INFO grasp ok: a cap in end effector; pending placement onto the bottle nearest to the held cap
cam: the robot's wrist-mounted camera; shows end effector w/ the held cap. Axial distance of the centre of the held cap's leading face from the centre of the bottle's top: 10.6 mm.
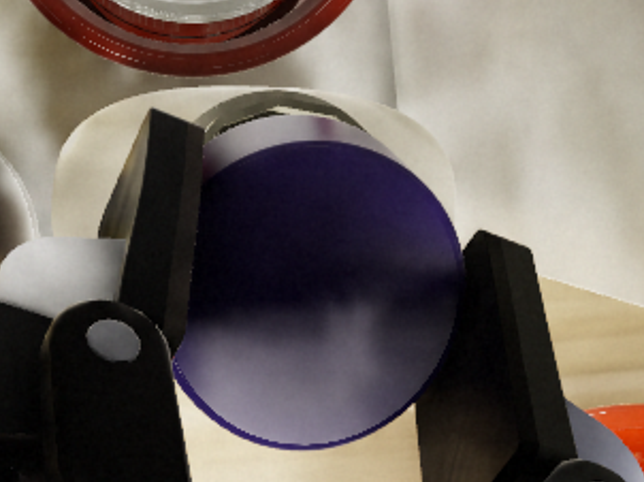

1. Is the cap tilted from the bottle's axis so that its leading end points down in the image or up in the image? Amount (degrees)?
up, 12°
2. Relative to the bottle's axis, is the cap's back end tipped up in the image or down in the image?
down
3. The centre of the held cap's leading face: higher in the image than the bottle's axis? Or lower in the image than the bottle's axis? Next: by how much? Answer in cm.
lower, 0.53 cm
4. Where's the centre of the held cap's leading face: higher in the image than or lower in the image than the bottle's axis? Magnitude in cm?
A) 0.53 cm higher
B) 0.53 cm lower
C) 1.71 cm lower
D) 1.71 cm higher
B
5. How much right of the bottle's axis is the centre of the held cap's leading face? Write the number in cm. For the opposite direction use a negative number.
-0.08
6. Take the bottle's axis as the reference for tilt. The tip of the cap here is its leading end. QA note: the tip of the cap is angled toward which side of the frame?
Left
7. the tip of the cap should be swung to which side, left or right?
right
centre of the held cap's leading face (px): [290, 261]
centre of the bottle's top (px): [287, 219]
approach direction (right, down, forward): [-0.10, 0.01, 0.99]
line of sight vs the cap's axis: 19°
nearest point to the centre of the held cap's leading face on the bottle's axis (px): [296, 222]
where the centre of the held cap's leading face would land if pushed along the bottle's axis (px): [282, 255]
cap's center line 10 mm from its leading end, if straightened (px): [299, 267]
